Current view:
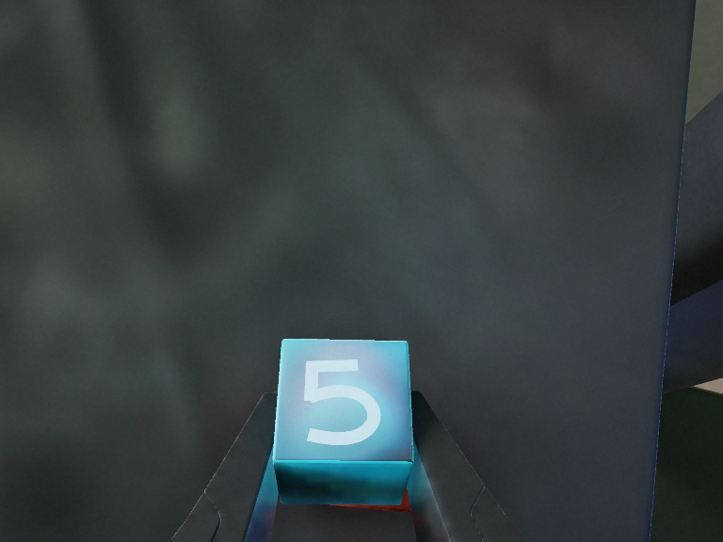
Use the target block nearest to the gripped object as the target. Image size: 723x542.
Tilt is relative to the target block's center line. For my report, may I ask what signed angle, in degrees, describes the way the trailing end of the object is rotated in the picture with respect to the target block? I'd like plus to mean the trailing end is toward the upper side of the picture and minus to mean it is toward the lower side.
+17°
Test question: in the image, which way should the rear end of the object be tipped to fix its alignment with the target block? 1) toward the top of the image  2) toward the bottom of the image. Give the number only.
2
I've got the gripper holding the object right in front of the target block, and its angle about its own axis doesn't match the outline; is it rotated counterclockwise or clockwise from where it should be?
It's rotated 5° counterclockwise from where it should be.
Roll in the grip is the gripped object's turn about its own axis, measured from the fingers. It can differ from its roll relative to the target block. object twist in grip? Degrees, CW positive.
+2°
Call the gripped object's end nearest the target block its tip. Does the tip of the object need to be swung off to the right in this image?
No.
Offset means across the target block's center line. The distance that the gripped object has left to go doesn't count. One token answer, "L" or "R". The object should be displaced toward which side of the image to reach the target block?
R
